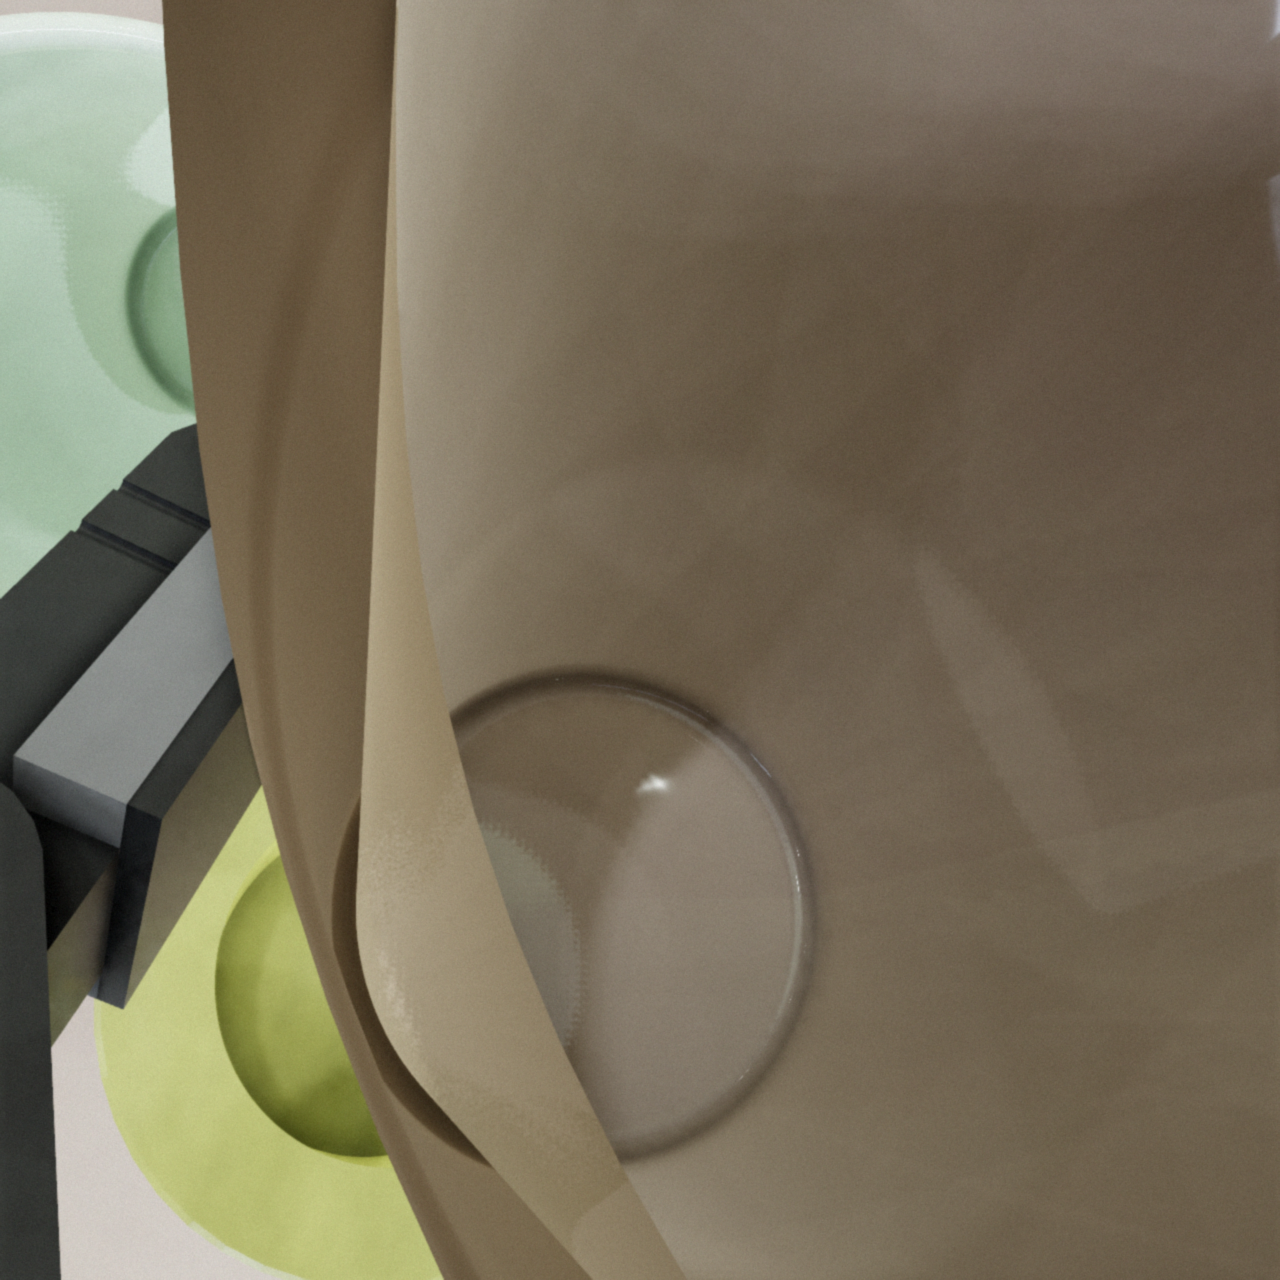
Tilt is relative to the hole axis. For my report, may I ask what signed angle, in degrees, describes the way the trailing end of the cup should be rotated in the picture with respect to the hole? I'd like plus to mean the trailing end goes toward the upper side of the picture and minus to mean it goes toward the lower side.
+2°
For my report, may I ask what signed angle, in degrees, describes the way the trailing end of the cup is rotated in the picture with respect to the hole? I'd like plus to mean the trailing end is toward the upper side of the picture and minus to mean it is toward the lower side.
-2°
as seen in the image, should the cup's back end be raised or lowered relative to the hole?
it should be raised.
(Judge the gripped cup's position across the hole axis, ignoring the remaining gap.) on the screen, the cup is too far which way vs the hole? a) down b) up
a
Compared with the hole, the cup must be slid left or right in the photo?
Left
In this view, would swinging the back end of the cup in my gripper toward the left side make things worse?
Yes
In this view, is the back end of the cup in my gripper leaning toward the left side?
Yes
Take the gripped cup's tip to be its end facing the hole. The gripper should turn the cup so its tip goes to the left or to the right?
So the tip goes to the left.
